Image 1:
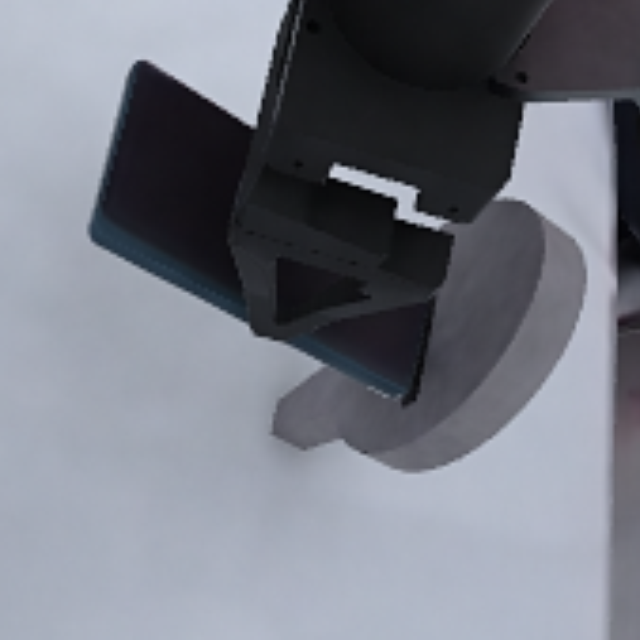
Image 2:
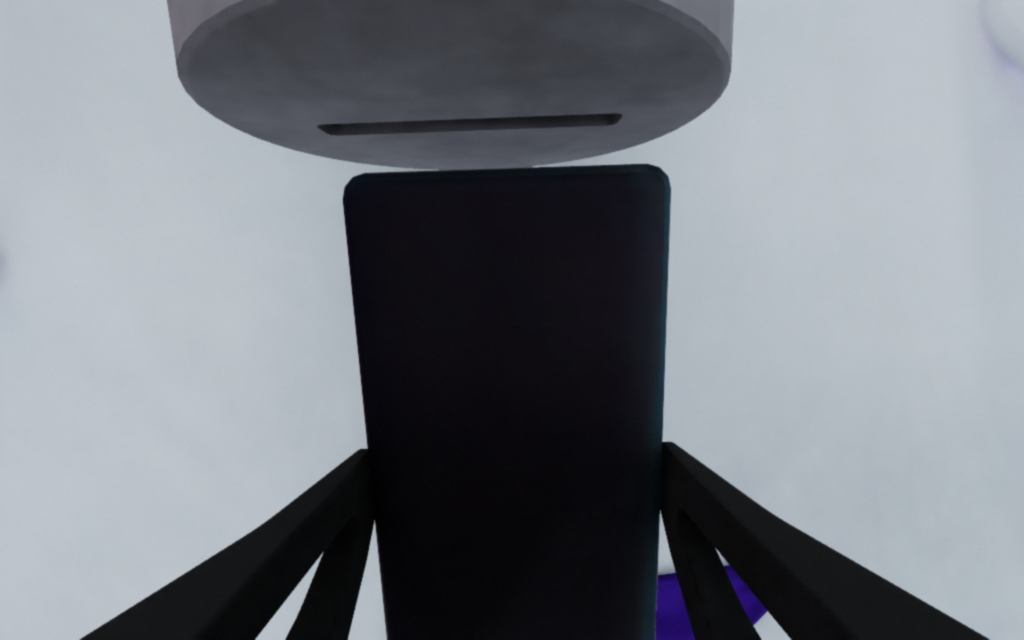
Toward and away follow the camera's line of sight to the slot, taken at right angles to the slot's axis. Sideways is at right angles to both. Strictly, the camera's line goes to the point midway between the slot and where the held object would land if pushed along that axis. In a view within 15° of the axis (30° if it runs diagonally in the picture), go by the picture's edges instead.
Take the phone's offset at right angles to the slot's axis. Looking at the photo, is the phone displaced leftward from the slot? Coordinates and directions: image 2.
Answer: No

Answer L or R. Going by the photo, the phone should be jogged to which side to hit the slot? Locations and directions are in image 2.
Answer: L

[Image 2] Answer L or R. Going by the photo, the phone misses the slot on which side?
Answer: R

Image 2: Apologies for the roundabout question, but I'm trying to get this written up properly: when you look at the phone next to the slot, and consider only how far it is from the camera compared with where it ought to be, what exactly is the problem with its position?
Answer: It's too close to the camera
